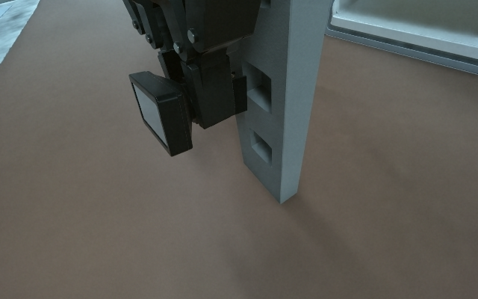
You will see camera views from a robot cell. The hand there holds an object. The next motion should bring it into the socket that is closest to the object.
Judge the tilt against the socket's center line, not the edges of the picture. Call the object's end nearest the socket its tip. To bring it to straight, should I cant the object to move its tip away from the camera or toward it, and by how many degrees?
Tip toward the camera, 10°
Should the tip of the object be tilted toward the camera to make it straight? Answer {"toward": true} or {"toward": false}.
{"toward": true}
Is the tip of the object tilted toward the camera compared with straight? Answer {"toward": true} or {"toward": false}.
{"toward": false}
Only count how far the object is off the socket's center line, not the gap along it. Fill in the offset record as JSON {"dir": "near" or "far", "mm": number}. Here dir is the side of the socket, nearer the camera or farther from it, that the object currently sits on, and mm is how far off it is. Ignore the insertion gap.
{"dir": "far", "mm": 18}
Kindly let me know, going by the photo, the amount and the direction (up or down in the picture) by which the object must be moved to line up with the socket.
Down, 5 mm
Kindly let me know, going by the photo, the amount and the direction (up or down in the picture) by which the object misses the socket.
Up, 5 mm
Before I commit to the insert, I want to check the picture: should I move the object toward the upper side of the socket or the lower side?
Move it toward the lower side in the picture.
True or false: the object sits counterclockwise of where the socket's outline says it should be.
True.
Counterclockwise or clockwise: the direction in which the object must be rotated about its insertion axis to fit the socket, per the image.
clockwise
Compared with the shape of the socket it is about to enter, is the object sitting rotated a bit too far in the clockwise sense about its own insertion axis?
No
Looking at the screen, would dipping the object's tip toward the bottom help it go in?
No
